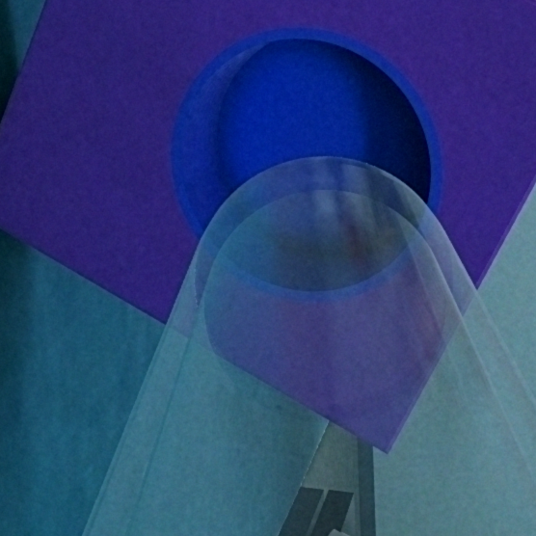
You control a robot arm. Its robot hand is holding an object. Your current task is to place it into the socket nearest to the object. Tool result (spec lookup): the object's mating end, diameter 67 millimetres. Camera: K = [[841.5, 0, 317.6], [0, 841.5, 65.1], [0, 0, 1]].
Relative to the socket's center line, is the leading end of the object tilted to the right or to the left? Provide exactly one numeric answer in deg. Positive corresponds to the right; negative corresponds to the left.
-15
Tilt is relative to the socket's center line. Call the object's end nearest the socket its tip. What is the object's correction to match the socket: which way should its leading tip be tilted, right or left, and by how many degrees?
Right, 15 degrees
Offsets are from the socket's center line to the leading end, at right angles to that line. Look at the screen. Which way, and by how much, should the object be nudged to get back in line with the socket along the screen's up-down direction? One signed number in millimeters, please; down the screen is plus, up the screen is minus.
-27.5 mm
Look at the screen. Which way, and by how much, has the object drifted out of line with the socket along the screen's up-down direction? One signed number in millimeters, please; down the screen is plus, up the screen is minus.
+27.5 mm
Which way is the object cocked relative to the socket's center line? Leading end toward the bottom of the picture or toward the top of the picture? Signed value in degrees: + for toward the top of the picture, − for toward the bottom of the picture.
-2
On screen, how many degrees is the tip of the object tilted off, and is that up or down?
2°, down
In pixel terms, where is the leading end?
[323, 282]
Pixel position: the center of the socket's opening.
[301, 167]
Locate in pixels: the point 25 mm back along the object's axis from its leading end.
[326, 322]
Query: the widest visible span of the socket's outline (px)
260 px
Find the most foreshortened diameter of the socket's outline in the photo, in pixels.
241 px
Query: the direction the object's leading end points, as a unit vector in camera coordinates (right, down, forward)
[-0.01, -0.11, 0.99]
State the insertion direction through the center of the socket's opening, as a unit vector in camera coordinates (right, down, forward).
[0.25, -0.14, 0.96]
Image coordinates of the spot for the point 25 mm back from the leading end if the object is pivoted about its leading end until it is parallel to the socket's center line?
[297, 324]
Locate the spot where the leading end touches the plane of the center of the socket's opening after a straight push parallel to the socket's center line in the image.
[331, 270]
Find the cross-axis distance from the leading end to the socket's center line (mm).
28.7 mm
